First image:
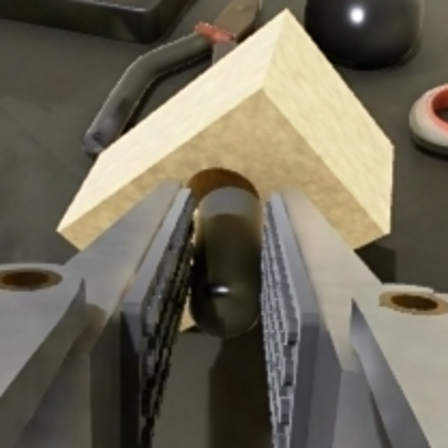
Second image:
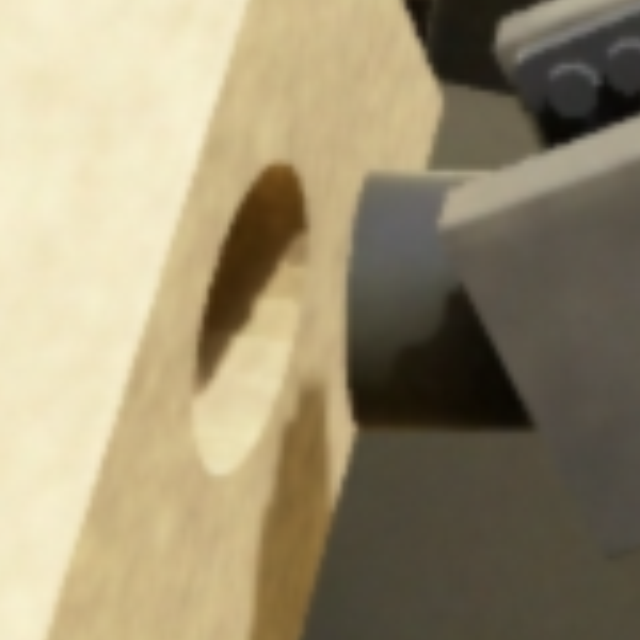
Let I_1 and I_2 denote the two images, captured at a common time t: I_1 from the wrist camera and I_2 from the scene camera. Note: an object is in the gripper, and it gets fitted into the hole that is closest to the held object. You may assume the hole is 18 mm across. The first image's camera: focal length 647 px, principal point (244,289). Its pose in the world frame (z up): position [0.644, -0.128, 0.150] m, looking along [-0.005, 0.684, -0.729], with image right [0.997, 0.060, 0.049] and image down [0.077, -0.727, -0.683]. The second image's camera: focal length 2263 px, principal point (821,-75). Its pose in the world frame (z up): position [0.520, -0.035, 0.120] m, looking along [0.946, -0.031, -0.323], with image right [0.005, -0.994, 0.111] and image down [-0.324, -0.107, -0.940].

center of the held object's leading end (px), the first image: (230,215)
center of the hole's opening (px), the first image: (222,199)
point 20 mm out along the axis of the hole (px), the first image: (203,257)
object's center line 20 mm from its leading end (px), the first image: (227,272)
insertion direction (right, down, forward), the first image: [0.18, -0.71, 0.68]
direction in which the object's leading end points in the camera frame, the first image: [0.03, -0.67, 0.74]
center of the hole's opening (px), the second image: (254,316)
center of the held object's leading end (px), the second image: (368,299)
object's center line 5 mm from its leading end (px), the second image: (453,300)
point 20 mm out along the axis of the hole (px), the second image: (591,373)
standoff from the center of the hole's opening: 5.8 mm
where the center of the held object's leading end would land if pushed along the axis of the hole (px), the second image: (273,284)
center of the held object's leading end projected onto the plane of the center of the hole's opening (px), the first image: (235,200)

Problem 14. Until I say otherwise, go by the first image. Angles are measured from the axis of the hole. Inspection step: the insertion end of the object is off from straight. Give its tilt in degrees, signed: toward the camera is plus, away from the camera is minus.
-6.7°

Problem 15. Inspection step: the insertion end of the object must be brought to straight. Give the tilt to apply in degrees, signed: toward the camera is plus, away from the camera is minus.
6.7°

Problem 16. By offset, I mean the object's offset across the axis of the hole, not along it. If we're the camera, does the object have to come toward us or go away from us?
away from us

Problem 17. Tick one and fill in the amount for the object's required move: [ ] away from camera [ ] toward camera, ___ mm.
Away from camera, 1.1 mm

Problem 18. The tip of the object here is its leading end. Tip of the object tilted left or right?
Left

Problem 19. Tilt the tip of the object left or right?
Right
